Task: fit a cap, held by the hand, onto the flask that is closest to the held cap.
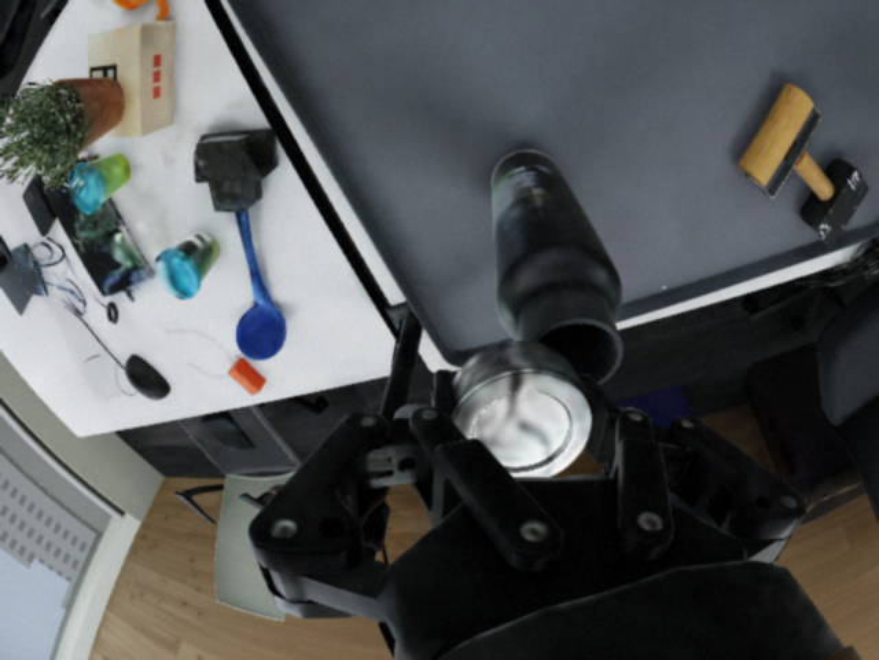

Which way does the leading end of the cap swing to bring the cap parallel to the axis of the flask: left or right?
right
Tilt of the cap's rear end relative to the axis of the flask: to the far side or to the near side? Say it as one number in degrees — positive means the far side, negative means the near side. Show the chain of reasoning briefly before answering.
If it were straight, the cap would be seen about 49° from end-on
It's seen about 34° from end-on
Its rear end leans 49 - 34 = 15° to the near side, so its leading end points to the far side
=> -15
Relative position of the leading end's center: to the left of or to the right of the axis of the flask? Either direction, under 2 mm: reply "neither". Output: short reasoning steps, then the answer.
Leading end at (514, 400), flask at (573, 359)
Gap along the axis ≈ 22.6 mm
Pushed straight on, it lands at (512, 363)
Its miss has a component of 60.9 px left
Scale that way ≈ 2.16 px/mm
Offset = 60.9 / 2.16 = 28.2 mm
=> left
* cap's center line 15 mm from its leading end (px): (520, 421)
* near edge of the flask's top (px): (570, 318)
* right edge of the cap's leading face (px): (578, 386)
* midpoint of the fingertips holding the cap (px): (511, 389)
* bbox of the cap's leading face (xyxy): [447, 339, 578, 451]
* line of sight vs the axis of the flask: 45 degrees
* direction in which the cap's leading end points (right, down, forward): [0.03, -0.39, 0.92]
